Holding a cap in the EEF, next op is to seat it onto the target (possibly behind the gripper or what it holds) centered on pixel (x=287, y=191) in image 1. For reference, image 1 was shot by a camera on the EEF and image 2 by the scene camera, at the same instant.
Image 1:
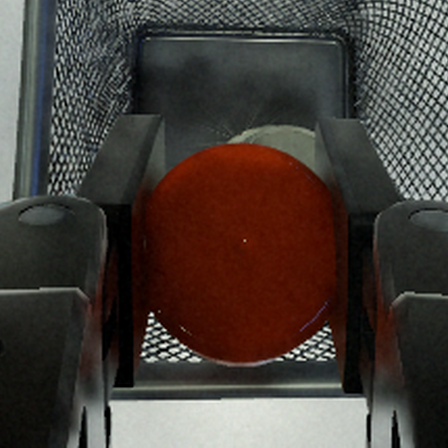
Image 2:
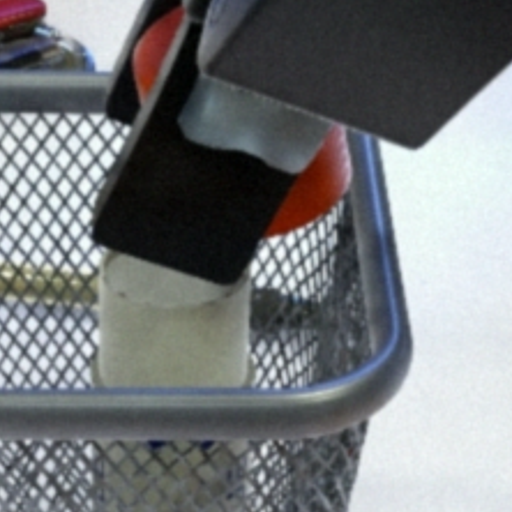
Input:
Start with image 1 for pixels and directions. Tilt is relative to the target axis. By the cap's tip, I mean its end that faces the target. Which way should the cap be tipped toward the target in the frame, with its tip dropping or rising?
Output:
rising
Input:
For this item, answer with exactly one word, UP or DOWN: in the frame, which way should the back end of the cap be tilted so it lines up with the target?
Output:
DOWN
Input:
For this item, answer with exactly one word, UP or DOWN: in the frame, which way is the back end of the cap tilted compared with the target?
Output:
UP
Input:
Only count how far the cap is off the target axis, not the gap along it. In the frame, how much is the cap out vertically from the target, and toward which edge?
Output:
11.7 mm, toward the bottom edge
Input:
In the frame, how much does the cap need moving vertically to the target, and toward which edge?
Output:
11.7 mm, toward the top edge
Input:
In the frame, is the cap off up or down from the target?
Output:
down
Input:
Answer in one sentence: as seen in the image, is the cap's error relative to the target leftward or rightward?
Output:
Its error is leftward.
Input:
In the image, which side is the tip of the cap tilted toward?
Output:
Right
